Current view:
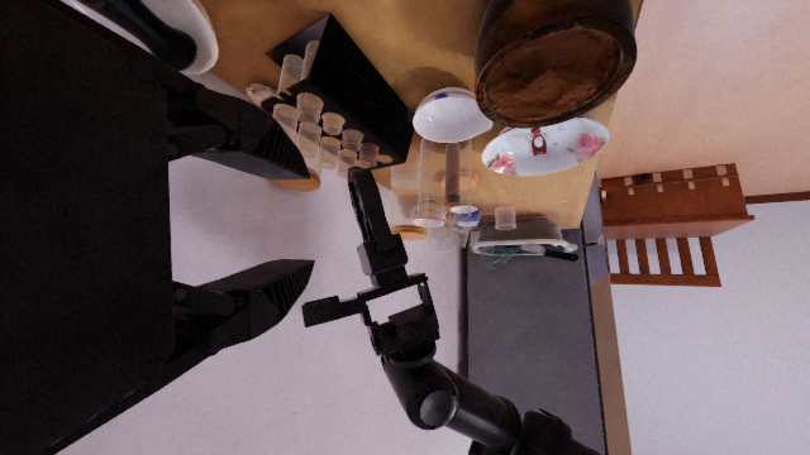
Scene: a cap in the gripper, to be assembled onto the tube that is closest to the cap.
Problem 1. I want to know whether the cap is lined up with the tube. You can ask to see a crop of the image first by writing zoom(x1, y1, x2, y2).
zoom(290, 110, 420, 240)
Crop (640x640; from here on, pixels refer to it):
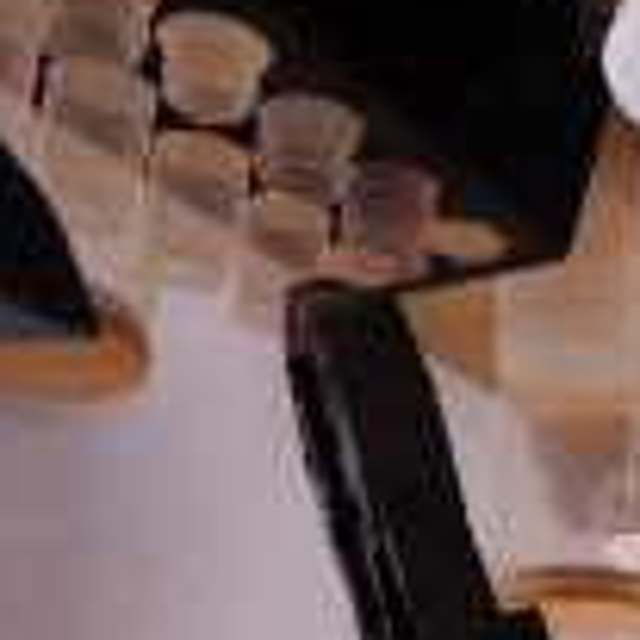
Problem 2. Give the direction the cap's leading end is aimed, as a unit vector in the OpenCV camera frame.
[0.00, -0.98, 0.20]
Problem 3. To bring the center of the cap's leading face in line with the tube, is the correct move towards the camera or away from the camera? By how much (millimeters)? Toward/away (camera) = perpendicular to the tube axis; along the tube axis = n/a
Unclear from this view: probably between 9 mm towards and 9 mm away. I'd look again from closer, or from another side.
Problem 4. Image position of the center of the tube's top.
(382, 265)
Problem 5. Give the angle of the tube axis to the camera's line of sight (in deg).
64 degrees
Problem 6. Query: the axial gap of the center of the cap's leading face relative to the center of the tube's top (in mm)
14 mm
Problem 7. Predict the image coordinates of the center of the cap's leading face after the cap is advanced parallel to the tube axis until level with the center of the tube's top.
(336, 259)
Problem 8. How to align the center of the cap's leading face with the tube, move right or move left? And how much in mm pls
right, 14 mm
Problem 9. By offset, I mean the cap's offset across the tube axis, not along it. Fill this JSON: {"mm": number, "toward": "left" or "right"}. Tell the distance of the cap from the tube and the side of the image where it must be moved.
{"mm": 14, "toward": "right"}
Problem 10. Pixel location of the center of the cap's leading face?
(332, 299)
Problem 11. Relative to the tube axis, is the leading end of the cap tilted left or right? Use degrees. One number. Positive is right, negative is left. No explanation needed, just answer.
-3
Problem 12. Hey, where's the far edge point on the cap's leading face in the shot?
(331, 318)
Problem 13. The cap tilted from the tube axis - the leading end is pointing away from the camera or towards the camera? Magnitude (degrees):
towards, 2 degrees
